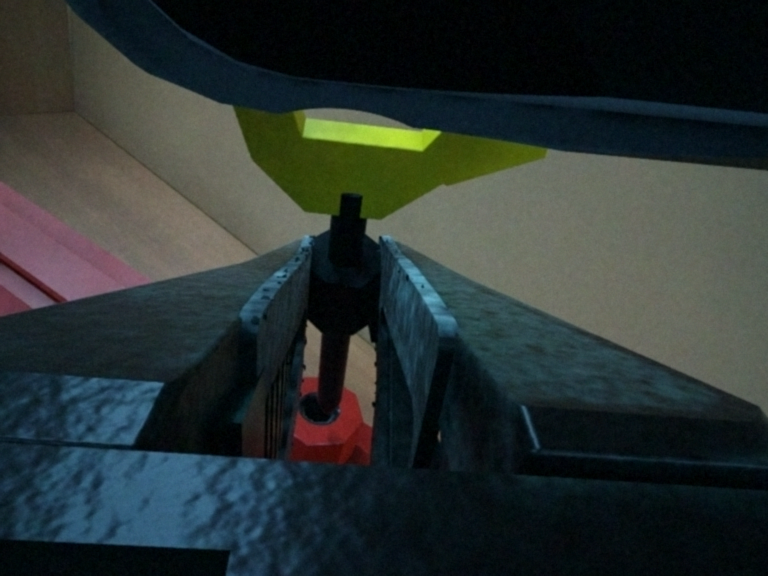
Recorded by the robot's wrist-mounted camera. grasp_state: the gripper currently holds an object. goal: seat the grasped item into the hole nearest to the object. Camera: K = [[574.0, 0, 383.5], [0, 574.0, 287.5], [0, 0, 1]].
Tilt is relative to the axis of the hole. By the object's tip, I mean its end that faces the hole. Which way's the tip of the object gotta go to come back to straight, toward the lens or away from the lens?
Toward
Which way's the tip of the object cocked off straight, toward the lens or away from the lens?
Away
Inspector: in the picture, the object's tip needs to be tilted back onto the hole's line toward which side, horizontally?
Left
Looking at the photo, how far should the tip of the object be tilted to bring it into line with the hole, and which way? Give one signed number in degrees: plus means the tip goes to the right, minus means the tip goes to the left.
-6°
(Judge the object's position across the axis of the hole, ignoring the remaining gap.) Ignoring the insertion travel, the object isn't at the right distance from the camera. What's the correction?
Move it farther from the camera.
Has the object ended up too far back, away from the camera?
No
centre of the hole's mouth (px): (319, 408)
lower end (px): (327, 409)
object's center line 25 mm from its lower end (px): (334, 351)
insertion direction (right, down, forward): [-0.26, 0.78, 0.58]
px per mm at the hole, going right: 3.9
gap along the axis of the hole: 5 mm
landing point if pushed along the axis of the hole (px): (323, 423)
